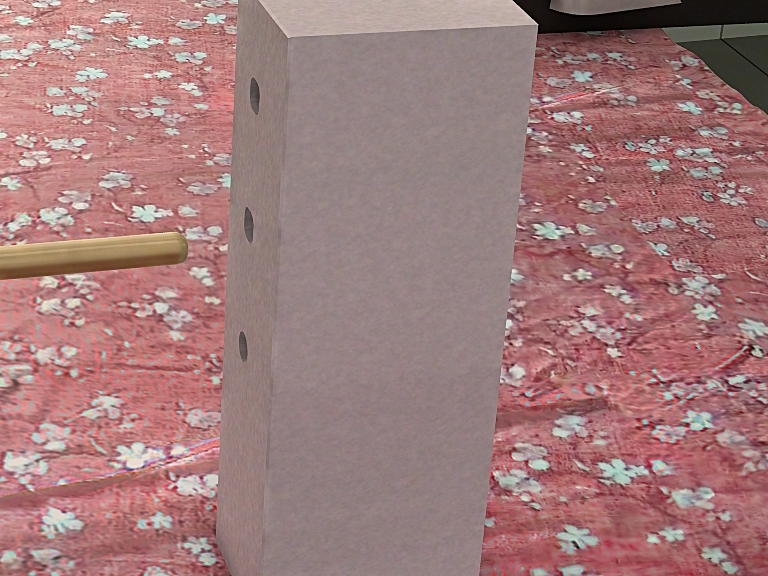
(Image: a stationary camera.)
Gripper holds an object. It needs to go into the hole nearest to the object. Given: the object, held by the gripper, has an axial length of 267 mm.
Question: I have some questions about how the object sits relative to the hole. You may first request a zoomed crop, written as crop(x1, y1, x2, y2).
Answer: crop(70, 110, 310, 350)
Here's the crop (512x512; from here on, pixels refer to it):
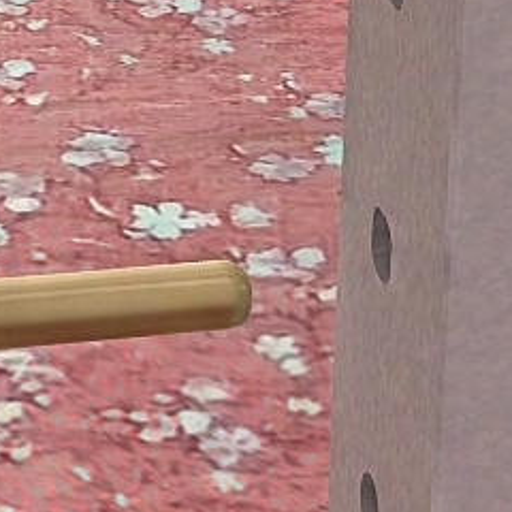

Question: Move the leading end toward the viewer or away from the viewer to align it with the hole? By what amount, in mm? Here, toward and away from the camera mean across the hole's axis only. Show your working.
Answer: Leading end at (249, 292), hole at (381, 246)
Gap along the axis ≈ 14.5 mm
Pushed straight in, it lands at (380, 282)
Its miss has a component of 4.3 px away from the viewer
Scale that way ≈ 2.34 px/mm
Offset = 4.3 / 2.34 = 1.8 mm
Answer: 1.8 mm toward

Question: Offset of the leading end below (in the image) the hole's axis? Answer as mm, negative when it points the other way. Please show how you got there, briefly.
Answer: Leading end at (249, 292), hole at (381, 246)
Gap along the axis ≈ 14.5 mm
Pushed straight in, it lands at (380, 282)
Its miss has a component of 35.6 px toward the bottom of the picture
Scale that way ≈ 9.23 px/mm
Offset = 35.6 / 9.23 = 3.9 mm
Answer: +3.9

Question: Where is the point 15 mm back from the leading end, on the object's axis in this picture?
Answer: (113, 304)

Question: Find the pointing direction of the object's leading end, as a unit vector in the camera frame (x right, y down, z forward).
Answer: [0.94, -0.09, 0.33]

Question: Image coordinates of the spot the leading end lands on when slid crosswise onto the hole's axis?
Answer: (250, 256)

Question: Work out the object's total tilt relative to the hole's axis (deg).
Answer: 1
